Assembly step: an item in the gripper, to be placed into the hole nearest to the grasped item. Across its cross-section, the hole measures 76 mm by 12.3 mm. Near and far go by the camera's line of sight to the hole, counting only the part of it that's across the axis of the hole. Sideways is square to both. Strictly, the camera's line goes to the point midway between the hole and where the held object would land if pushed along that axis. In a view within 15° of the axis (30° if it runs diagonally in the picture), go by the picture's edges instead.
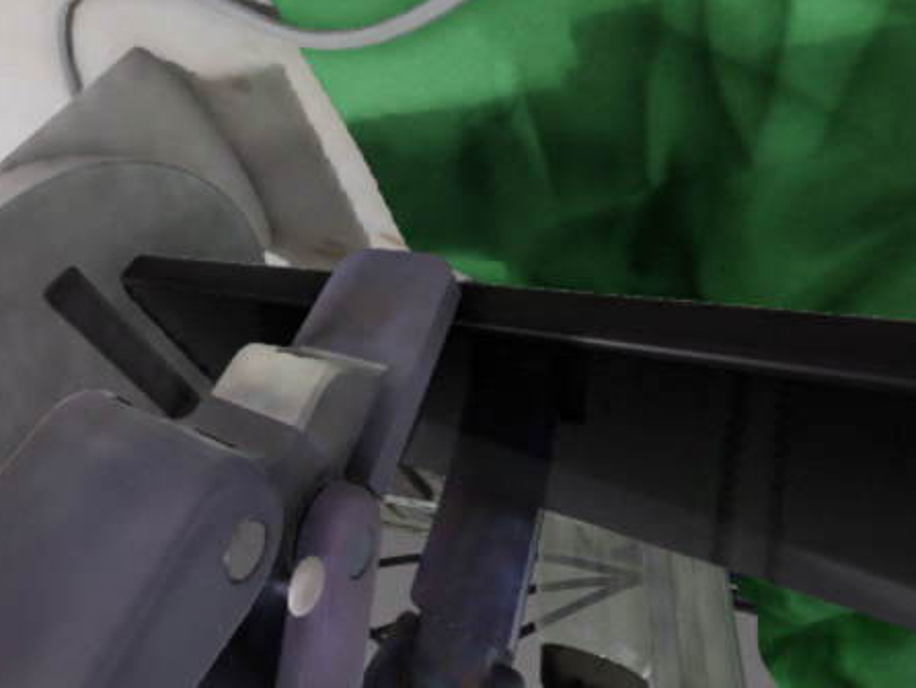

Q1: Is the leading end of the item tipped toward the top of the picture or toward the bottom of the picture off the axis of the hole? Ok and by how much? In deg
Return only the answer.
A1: 8.1 deg down
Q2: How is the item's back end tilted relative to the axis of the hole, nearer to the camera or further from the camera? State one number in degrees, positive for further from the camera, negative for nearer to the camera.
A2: 1.3
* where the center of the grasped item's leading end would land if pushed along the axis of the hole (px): (154, 323)
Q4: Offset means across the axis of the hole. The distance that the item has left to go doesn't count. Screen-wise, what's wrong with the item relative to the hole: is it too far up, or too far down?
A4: It's too far up on the screen.
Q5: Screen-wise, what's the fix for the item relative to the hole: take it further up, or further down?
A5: Take it further down on the screen.
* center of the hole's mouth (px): (131, 353)
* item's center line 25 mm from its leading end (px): (241, 350)
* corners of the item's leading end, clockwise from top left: (133, 260), (240, 379), (227, 402), (114, 284)
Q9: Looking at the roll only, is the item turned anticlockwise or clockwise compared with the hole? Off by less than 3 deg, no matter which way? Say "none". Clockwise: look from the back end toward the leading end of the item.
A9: none
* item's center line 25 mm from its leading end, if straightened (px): (235, 361)
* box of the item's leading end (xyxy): [114, 260, 240, 402]
